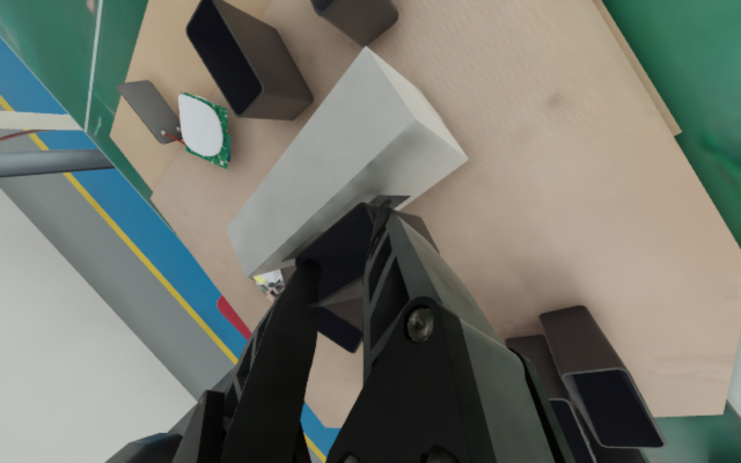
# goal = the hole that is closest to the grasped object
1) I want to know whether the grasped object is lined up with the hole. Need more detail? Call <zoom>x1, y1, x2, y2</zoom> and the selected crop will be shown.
<zoom>200, 80, 470, 350</zoom>
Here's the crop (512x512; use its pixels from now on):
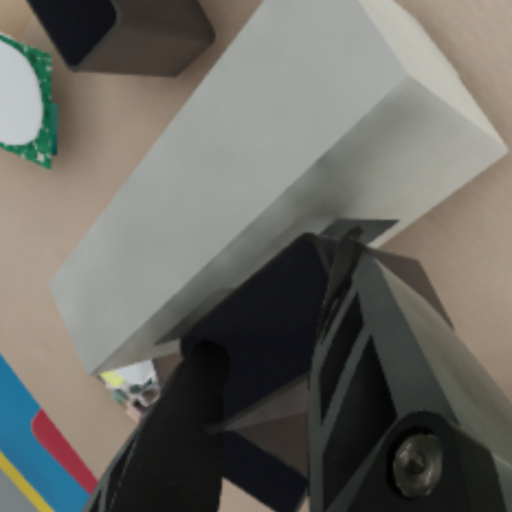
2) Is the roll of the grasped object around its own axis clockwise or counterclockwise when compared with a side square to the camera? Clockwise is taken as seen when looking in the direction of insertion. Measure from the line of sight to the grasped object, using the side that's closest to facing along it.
counterclockwise
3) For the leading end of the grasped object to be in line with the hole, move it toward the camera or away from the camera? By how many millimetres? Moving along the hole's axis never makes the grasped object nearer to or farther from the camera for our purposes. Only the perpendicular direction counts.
Hard to tell from this view: probably between 6.0 mm toward and 5.0 mm away. A closer look or another angle would help.
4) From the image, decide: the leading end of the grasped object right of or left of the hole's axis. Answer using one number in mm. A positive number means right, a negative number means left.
2.3
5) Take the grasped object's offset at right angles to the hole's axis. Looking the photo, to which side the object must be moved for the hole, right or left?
Left
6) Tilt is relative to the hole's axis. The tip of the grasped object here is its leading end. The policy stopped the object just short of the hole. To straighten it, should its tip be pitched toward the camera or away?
Its tip should be pitched toward the camera.
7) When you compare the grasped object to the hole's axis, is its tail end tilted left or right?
left
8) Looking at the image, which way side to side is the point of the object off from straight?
Right
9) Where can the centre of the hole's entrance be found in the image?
(283, 279)
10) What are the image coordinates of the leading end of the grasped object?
(300, 293)
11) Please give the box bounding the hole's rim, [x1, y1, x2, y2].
[151, 217, 401, 346]
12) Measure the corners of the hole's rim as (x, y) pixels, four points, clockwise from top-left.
(151, 346), (299, 217), (401, 220), (275, 313)
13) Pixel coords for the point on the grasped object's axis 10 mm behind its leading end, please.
(313, 324)
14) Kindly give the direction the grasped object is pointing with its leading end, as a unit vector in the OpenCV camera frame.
[-0.37, -0.86, 0.35]
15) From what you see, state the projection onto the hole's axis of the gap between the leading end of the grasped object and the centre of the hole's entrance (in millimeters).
6.0
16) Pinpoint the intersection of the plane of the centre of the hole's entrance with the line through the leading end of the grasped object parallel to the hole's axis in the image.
(290, 275)
